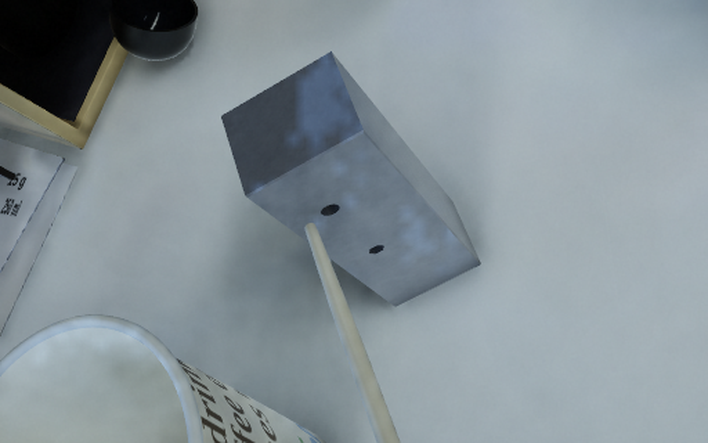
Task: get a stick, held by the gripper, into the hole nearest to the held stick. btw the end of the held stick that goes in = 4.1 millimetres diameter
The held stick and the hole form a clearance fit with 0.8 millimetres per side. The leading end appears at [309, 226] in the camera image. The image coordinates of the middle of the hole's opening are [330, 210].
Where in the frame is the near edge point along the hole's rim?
[328, 205]
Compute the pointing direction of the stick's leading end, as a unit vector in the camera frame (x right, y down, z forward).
[-0.29, -0.70, 0.66]
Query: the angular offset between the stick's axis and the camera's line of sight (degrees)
48
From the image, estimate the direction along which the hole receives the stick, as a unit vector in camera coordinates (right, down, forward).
[-0.31, -0.82, 0.49]
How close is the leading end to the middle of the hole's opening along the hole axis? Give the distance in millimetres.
3 mm
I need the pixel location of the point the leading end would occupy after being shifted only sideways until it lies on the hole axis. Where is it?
[333, 218]
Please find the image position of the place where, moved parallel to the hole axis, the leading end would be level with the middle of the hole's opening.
[307, 217]
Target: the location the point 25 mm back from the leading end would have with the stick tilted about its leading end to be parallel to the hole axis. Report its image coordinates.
[335, 301]
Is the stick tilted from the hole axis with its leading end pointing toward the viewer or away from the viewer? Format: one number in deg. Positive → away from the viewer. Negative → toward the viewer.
12
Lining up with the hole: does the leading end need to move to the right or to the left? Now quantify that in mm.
7 mm right
